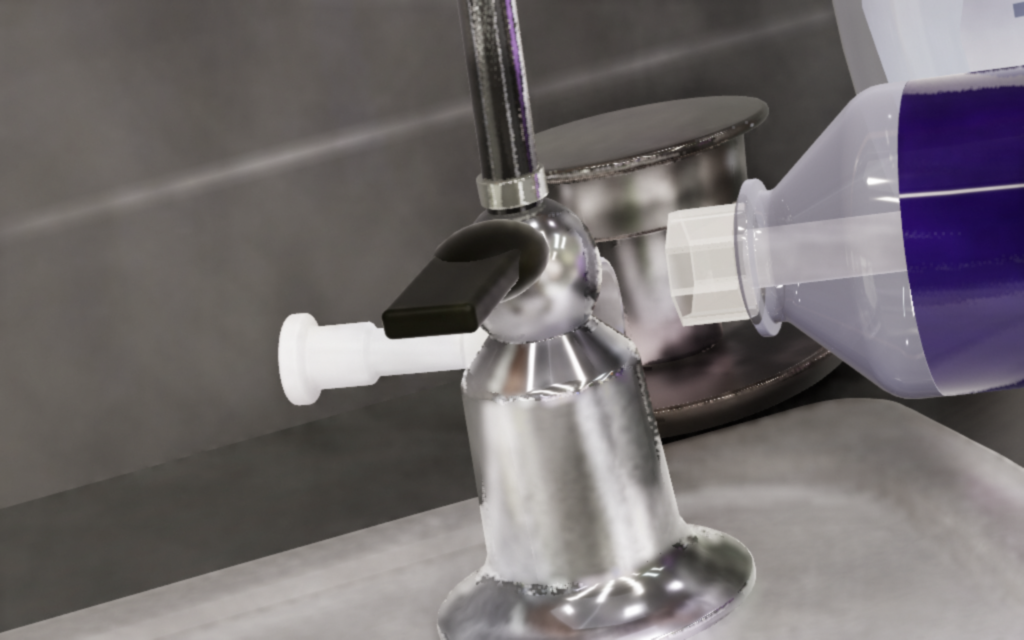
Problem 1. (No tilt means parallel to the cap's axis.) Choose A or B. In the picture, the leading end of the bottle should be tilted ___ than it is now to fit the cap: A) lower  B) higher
B
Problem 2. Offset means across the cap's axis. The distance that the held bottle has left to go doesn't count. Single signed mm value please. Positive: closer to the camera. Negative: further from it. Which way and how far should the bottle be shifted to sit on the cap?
6.5
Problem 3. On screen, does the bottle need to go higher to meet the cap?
No
